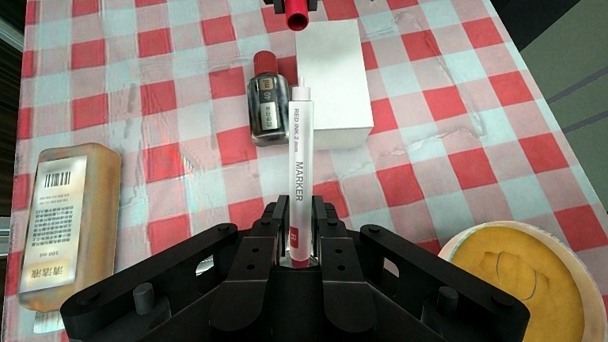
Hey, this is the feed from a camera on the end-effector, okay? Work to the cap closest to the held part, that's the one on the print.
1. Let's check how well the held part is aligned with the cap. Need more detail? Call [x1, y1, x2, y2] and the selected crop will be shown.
[190, 0, 400, 210]
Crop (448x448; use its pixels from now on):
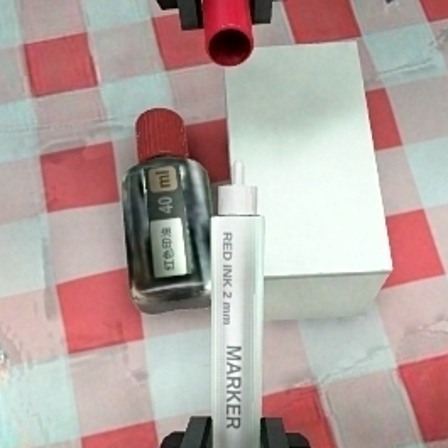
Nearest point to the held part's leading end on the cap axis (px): (240, 159)

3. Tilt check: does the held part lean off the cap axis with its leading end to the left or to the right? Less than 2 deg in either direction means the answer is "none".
Right

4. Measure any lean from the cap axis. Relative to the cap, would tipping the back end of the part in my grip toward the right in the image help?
Yes
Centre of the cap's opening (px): (229, 48)
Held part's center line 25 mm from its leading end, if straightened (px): (246, 245)
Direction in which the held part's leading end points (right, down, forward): [0.01, -0.97, -0.23]
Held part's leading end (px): (238, 159)
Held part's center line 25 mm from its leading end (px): (237, 256)
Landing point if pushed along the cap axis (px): (228, 47)

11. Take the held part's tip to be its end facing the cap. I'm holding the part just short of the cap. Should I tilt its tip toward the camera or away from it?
Away from the camera.
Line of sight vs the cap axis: 44 deg
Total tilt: 29 deg
